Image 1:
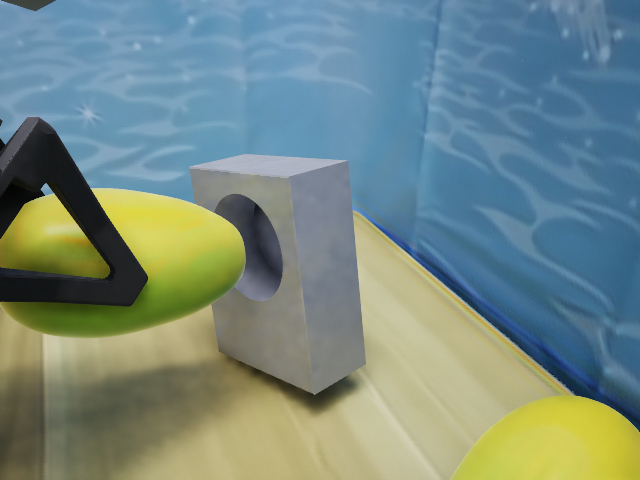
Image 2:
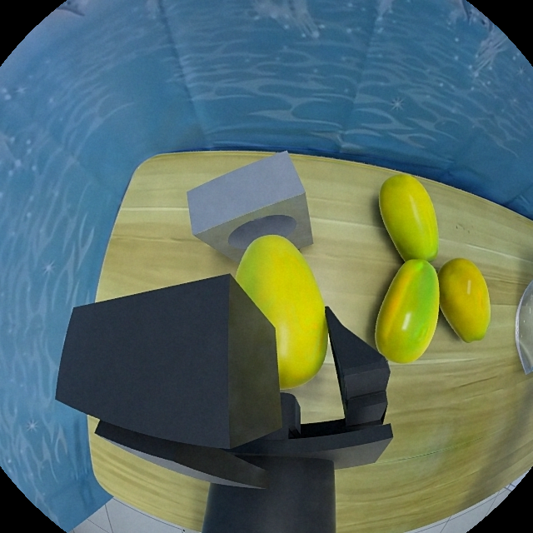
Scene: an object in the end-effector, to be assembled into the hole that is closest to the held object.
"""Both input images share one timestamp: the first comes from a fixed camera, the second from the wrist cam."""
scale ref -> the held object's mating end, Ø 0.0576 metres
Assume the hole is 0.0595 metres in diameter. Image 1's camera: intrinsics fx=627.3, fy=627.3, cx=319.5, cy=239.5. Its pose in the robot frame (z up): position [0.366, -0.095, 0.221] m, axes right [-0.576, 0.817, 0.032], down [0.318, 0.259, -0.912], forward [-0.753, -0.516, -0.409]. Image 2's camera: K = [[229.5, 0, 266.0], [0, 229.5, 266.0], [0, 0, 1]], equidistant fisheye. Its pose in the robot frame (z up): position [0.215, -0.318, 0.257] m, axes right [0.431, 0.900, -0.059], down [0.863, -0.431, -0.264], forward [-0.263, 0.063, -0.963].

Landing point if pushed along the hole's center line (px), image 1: (248, 249)
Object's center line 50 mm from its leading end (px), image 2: (276, 301)
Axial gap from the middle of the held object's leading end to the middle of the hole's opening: 10.0 mm
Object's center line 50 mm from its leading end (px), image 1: (140, 259)

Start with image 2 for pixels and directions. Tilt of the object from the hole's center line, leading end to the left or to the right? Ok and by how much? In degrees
Right, 8°

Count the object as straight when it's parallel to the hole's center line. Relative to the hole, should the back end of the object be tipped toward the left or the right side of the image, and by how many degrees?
Toward the right side, 8 degrees
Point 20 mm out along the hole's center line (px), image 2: (269, 255)

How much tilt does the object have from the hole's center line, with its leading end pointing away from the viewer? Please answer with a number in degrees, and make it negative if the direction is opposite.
12

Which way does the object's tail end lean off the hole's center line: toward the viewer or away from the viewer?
Toward
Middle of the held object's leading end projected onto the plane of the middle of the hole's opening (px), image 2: (265, 232)
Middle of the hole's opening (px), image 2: (262, 233)

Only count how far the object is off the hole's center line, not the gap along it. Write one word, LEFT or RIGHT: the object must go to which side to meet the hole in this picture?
LEFT

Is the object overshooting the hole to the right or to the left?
right
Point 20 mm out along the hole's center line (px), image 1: (214, 258)
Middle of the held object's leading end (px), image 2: (269, 243)
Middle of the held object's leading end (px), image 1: (233, 255)
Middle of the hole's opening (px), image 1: (245, 248)
